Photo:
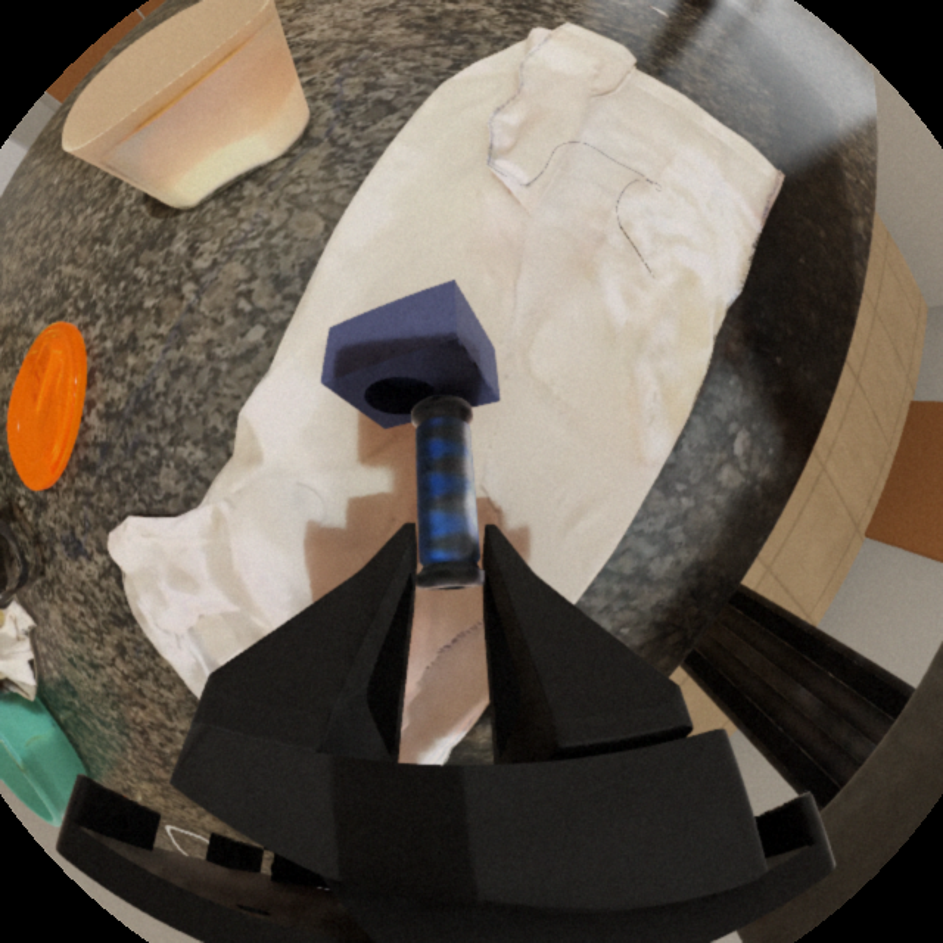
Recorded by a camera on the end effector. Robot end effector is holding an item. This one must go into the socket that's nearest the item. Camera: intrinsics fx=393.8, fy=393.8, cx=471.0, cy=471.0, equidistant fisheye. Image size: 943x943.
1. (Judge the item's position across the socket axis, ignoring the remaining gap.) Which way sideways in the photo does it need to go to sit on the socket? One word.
left
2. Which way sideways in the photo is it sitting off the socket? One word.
right
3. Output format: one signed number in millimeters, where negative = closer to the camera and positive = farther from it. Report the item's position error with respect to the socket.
4
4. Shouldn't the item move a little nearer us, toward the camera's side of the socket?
Yes
